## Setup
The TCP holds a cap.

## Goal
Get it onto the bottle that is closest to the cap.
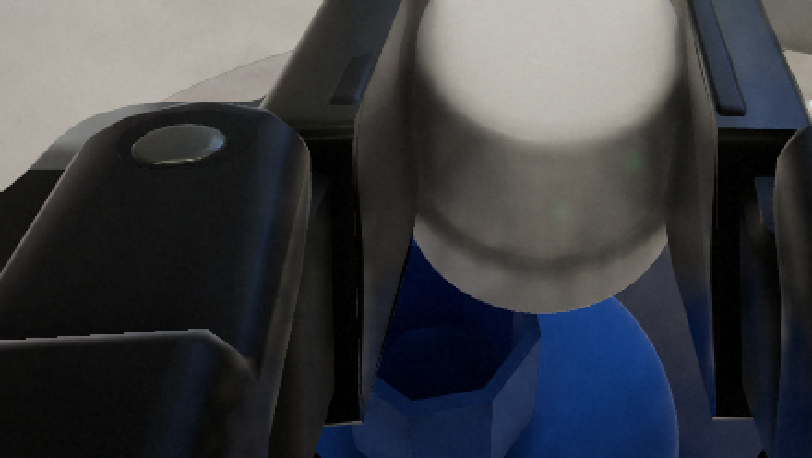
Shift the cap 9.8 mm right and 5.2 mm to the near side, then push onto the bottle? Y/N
No. That move goes the wrong way. Move the cap 9.8 mm left and 5.2 mm to the near side. Then slide it straight on.
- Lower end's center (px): [543, 186]
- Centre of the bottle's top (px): [438, 314]
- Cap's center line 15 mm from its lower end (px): [549, 91]
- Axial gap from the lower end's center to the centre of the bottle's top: 14.2 mm
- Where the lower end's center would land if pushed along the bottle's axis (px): [538, 263]
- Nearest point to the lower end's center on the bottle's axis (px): [434, 239]
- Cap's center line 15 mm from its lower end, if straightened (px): [549, 89]
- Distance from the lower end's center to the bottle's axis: 11.1 mm
